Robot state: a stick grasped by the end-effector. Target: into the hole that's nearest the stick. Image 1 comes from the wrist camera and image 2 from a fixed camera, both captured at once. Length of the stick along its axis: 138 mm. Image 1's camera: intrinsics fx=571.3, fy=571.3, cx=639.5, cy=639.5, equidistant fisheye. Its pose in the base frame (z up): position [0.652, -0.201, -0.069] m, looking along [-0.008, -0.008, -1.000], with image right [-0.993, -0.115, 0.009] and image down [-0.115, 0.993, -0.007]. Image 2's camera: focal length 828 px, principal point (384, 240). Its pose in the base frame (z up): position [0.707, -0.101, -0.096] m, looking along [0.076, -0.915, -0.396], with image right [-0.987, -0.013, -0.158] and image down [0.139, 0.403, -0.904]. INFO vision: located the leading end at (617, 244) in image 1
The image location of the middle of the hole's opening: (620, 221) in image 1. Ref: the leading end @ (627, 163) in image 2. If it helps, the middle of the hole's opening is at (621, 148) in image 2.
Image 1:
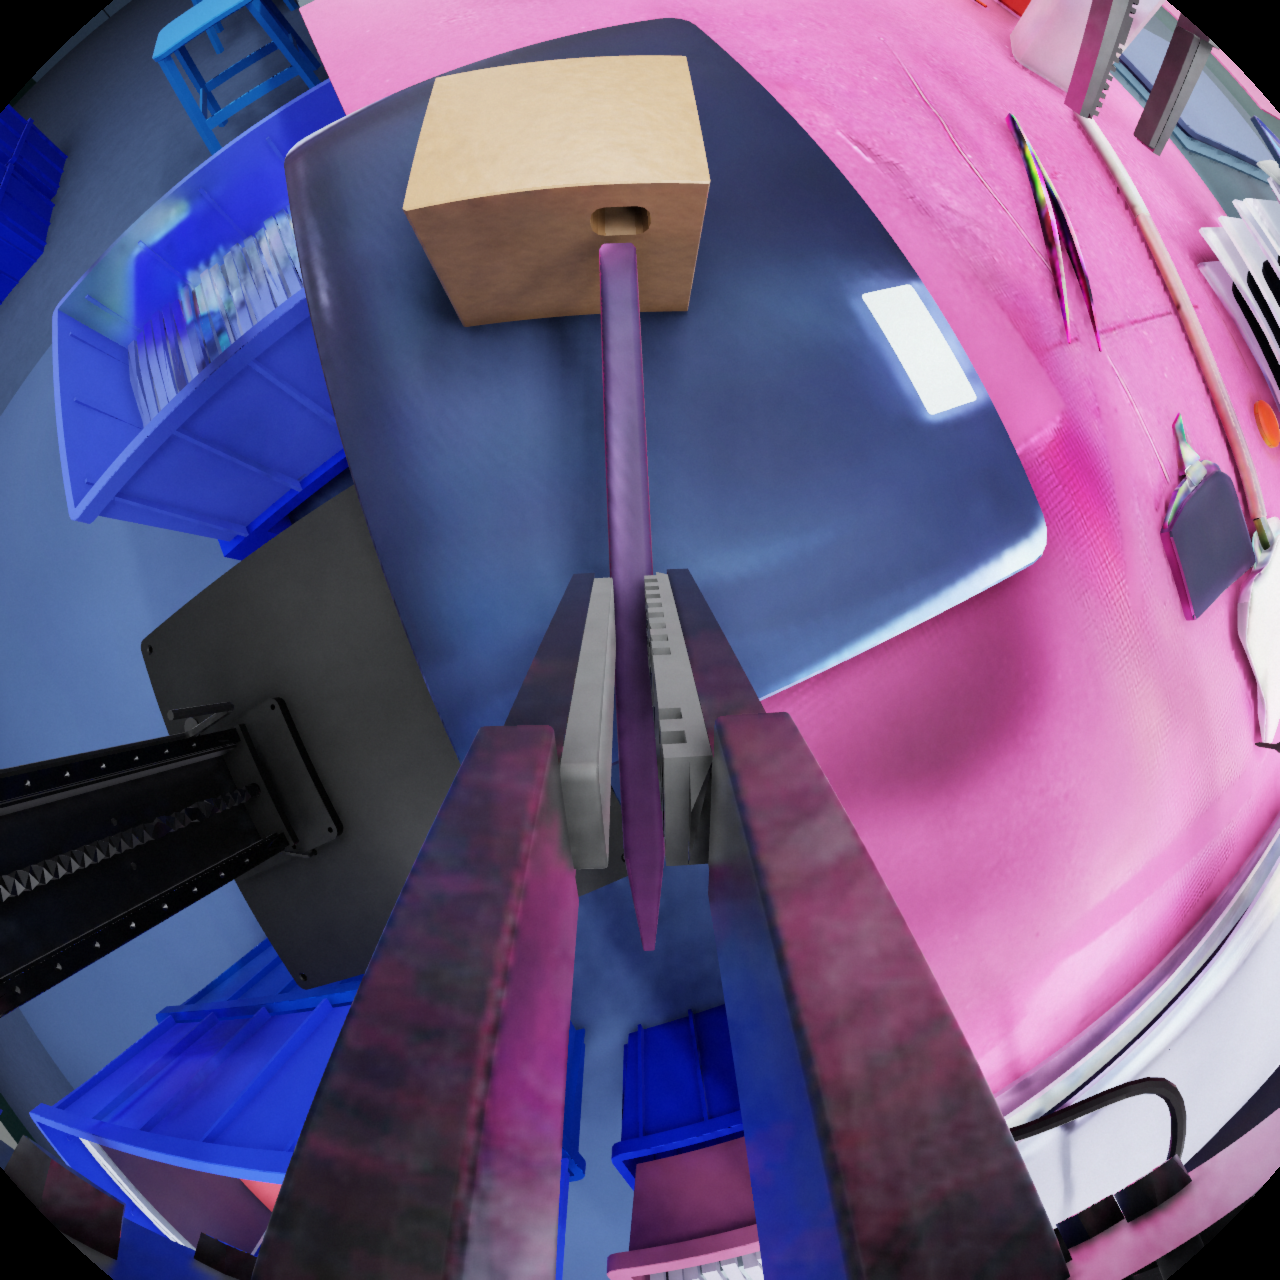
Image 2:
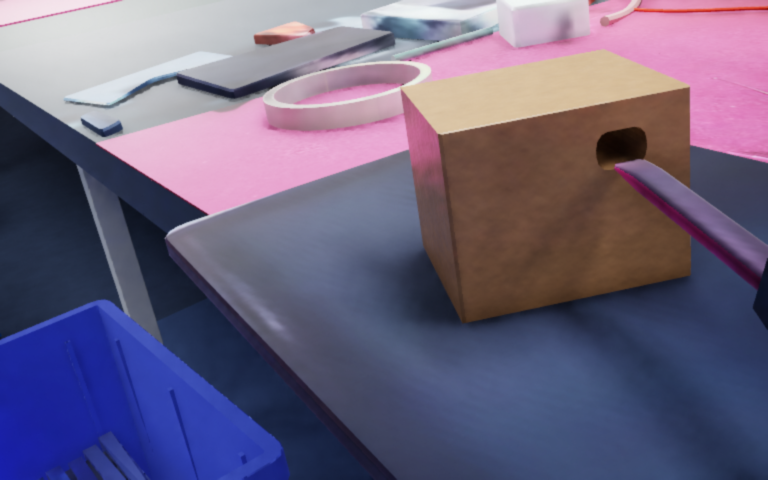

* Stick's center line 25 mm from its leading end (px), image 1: (621, 347)
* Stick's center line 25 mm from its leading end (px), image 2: (680, 203)
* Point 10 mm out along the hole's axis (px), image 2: (640, 161)
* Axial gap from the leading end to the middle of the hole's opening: 0.0051 m
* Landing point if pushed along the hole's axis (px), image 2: (618, 156)
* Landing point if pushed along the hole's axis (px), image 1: (616, 226)

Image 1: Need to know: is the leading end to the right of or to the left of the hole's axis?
Left

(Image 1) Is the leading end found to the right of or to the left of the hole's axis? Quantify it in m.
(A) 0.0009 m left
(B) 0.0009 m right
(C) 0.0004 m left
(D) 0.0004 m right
A

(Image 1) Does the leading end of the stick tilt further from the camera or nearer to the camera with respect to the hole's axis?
Nearer

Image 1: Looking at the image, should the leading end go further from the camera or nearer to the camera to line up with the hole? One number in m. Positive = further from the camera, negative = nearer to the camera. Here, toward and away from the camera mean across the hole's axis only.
-0.0018

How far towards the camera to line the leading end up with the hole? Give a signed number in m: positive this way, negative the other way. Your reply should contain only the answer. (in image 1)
0.0018

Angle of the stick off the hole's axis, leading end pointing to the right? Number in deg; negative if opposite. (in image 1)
0.3

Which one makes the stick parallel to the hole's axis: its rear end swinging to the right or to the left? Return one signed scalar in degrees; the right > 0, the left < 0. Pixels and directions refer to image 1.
0.3
